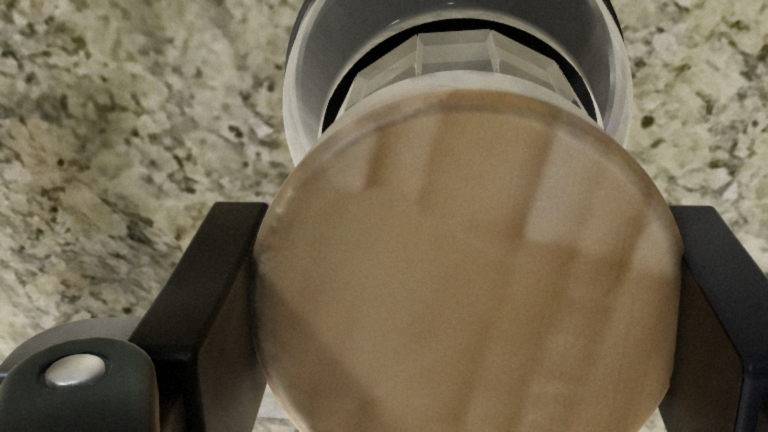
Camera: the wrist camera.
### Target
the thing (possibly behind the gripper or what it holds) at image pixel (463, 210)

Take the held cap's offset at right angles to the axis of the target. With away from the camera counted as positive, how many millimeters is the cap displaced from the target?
4 mm
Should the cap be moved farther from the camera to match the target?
No
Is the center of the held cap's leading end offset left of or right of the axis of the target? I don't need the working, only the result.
Left
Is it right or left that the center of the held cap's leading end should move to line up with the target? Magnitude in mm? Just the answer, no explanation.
Right, 1 mm
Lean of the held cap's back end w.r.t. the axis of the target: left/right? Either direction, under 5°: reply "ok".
ok
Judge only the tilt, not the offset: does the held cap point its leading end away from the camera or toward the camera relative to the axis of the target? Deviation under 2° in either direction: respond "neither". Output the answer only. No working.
Away
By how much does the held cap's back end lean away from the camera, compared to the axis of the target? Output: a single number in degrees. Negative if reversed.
-7.7
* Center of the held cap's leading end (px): (461, 252)
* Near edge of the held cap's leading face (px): (448, 70)
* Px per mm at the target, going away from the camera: 6.6
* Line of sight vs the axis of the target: 22.7°
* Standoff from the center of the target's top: 6 mm
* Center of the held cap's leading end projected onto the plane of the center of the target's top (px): (460, 235)
